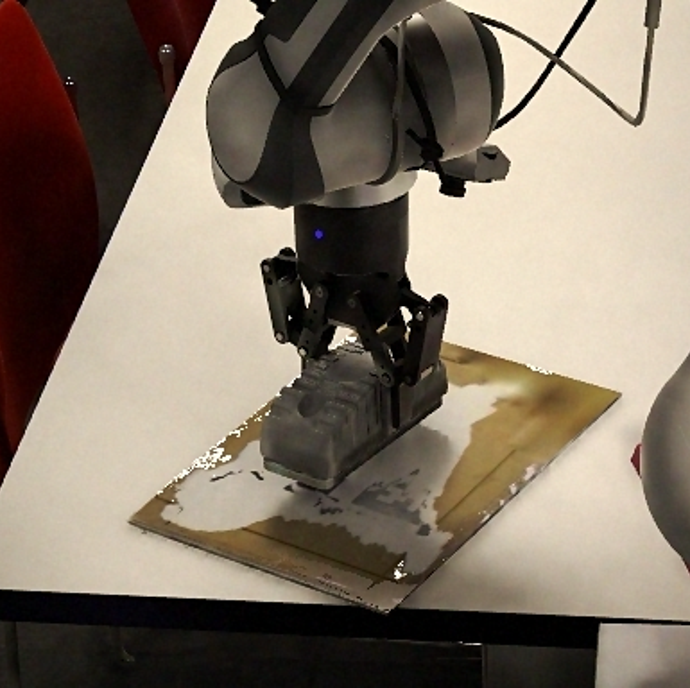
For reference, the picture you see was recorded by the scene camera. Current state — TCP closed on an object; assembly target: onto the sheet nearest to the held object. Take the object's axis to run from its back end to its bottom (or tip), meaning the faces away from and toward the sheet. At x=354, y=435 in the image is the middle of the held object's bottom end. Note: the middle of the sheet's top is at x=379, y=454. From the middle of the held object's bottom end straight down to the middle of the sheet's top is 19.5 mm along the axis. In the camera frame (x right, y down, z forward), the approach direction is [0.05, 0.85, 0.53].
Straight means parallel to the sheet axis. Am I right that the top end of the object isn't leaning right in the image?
No

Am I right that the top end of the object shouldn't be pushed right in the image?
Yes

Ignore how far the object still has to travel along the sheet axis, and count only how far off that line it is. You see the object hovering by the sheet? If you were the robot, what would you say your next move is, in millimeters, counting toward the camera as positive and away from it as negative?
-3.7 mm

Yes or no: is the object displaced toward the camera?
Yes

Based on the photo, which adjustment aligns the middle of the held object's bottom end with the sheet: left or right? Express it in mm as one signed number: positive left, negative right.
-16.1

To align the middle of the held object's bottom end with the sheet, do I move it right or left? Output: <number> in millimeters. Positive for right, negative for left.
+16.1

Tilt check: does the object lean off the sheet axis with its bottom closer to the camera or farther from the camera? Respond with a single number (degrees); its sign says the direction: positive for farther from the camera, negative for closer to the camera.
-3

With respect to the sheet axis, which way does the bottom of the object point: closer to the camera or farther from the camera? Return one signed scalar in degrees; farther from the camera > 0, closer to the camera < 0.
-3

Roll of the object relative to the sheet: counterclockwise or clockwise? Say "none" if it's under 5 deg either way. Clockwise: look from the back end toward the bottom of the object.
none
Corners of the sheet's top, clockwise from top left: x=123, y=520, x=370, y=316, x=623, y=392, x=389, y=616
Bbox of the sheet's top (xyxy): [123, 316, 623, 616]
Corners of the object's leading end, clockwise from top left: x=259, y=468, x=380, y=382, x=446, y=403, x=326, y=492
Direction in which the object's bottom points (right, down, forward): [0.02, 0.88, 0.48]
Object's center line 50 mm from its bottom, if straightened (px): x=350, y=373
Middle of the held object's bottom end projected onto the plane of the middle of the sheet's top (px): x=356, y=459
